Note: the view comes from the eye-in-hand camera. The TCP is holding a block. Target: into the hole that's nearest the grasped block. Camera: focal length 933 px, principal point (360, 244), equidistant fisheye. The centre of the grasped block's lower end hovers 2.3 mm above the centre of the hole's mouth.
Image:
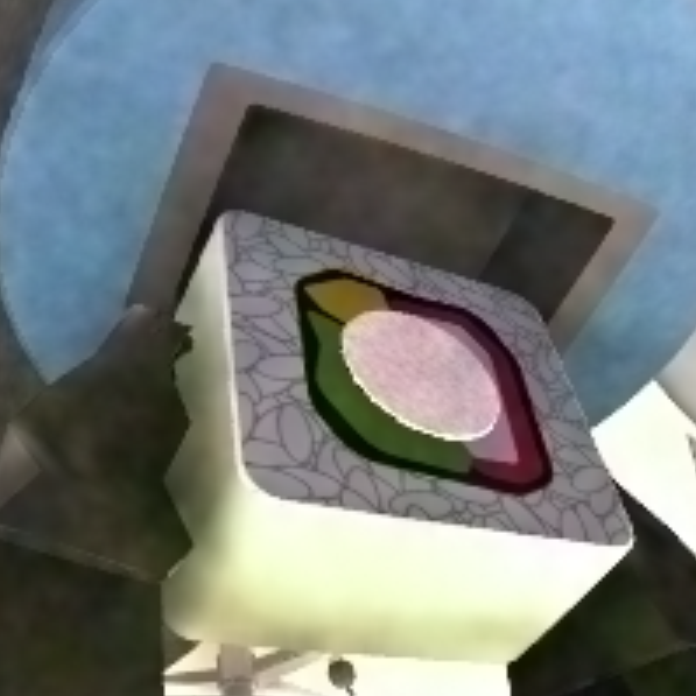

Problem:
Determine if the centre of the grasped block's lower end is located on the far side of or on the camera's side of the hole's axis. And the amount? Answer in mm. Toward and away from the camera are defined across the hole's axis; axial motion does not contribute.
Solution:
Far side, 4.7 mm
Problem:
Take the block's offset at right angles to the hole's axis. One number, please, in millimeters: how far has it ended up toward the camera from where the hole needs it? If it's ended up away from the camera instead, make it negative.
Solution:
-4.7 mm
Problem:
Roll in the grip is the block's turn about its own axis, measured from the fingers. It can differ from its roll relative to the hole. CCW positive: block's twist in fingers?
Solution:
+5°
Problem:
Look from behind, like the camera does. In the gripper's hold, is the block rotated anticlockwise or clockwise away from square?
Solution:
It's rotated anticlockwise by 5 degrees.
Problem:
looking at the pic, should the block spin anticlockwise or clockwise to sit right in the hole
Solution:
anticlockwise
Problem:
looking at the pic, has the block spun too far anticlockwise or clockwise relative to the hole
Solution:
clockwise
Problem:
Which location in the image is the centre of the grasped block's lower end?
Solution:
(344, 325)
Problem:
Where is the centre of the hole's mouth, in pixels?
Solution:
(396, 264)
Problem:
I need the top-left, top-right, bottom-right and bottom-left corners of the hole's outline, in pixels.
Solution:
(250, 100), (619, 215), (504, 387), (166, 314)
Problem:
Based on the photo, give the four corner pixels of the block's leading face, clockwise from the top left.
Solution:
(223, 202), (529, 293), (440, 421), (156, 355)
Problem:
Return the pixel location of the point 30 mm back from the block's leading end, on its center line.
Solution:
(392, 551)
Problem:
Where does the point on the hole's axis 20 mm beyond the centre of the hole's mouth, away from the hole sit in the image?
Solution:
(434, 397)
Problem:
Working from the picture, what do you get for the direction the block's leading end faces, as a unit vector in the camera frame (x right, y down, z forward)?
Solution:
[-0.15, -0.59, 0.79]
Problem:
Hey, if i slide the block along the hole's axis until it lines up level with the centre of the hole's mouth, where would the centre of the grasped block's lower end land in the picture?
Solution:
(341, 311)
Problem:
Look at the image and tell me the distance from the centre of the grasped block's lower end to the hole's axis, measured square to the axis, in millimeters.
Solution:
8.4 mm
